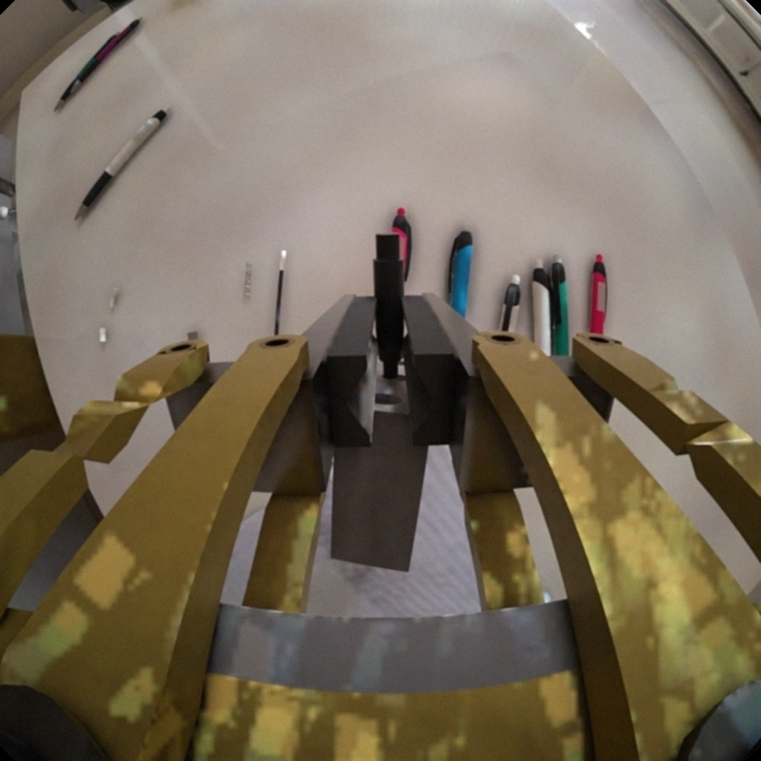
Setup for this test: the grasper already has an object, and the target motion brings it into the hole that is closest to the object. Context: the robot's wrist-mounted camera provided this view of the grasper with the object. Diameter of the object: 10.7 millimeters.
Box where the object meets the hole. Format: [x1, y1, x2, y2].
[330, 260, 470, 400]
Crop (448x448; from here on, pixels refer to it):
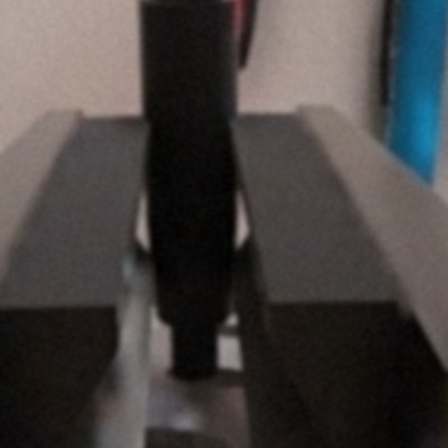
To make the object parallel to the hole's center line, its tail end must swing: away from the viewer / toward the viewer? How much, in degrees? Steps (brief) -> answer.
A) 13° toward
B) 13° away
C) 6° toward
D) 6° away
If it were straight, the object would be seen about 77° from end-on
It's seen about 64° from end-on
Its tail end leans 77 - 64 = 13° toward the viewer, so its leading end points away from the viewer
Answer: B
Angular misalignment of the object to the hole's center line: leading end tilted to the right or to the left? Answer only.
right
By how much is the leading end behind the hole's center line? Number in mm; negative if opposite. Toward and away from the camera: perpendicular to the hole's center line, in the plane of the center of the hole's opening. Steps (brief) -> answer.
Leading end at [195, 371], hole at [213, 376]
Gap along the axis ≈ 0.8 mm
Pushed straight in, it lands at [194, 377]
Its miss has a component of 3.6 px toward the viewer
Scale that way ≈ 1.85 px/mm
Offset = 3.6 / 1.85 = 1.9 mm
Answer: -1.9
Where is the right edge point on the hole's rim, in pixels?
[263, 380]
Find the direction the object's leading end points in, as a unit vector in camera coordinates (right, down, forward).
[0.03, 0.89, 0.45]
